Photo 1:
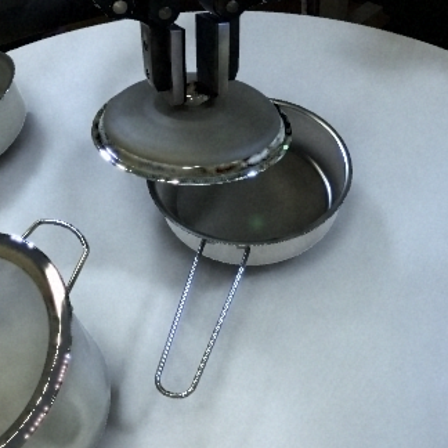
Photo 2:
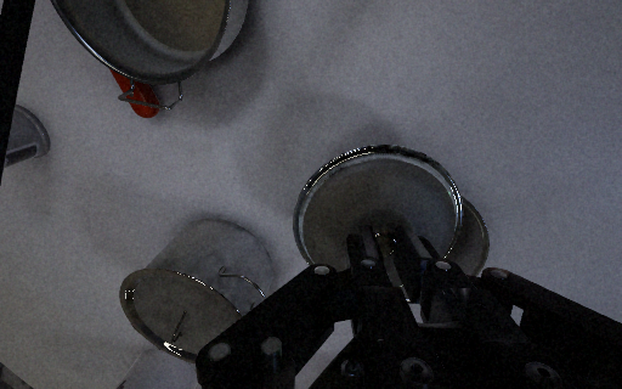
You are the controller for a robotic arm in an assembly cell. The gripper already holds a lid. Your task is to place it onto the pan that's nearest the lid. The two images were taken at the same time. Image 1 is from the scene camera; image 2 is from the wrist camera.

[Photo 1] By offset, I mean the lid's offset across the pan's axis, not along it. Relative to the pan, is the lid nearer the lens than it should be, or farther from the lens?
Farther
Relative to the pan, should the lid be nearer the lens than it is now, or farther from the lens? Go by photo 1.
Nearer
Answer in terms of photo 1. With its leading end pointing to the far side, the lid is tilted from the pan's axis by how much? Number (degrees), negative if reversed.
-9
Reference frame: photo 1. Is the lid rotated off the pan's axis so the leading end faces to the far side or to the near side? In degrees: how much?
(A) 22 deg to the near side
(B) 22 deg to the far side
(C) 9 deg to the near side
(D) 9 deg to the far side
C
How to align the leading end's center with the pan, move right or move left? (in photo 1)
Right
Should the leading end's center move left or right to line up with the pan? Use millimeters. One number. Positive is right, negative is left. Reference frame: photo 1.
24
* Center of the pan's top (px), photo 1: (248, 161)
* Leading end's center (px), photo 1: (191, 123)
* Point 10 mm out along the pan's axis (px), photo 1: (247, 146)
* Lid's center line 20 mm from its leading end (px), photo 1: (192, 87)
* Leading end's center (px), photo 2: (376, 225)
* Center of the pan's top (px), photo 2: (402, 248)
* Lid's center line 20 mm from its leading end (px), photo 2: (382, 245)
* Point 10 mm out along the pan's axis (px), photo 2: (402, 258)
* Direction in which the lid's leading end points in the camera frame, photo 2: [0.02, -0.43, 0.90]
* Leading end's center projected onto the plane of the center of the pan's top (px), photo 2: (377, 212)
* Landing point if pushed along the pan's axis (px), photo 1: (195, 142)
